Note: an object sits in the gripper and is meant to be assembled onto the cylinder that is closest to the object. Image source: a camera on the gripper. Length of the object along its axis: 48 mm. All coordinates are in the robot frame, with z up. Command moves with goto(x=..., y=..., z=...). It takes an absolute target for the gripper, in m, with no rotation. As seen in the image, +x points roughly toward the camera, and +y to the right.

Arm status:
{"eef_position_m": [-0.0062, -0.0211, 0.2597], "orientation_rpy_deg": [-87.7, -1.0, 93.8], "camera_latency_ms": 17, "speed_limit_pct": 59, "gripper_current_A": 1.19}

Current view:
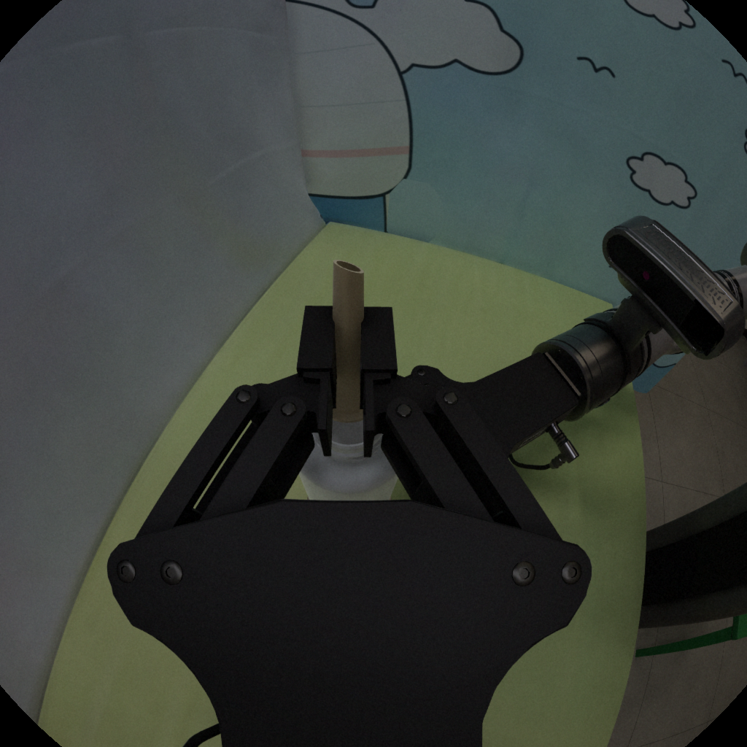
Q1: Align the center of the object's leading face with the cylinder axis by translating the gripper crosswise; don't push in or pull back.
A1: goto(x=0.0003, y=-0.0203, z=0.2597)
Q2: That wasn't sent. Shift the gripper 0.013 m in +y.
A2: goto(x=-0.0062, y=-0.0081, z=0.2597)
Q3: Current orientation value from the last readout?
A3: [-87.7, -1.0, 93.8]
